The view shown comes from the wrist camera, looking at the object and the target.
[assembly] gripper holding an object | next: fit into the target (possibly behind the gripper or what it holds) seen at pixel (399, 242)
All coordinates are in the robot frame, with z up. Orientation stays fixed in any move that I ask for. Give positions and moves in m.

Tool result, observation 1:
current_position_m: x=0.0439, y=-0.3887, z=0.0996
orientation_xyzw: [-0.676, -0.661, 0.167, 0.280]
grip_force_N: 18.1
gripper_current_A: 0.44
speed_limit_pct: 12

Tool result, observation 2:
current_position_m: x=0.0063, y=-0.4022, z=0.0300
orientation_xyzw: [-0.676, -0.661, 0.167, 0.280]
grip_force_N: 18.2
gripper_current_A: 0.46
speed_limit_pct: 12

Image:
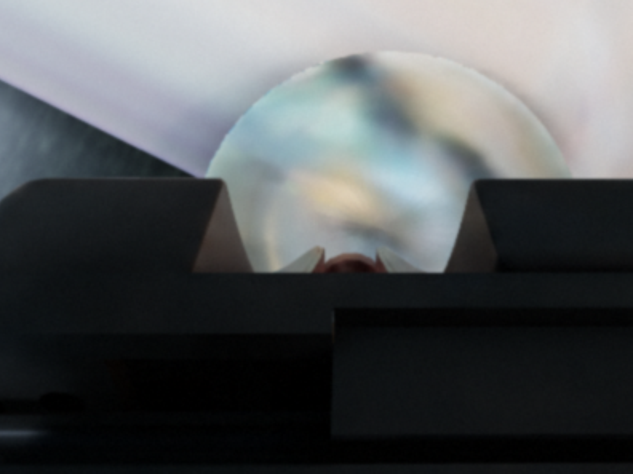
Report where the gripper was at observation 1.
x=0.0439, y=-0.3887, z=0.0996
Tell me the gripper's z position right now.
0.0300
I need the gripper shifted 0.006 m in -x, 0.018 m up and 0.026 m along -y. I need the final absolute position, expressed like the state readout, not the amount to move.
x=0.0003, y=-0.4282, z=0.0480
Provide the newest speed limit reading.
12%
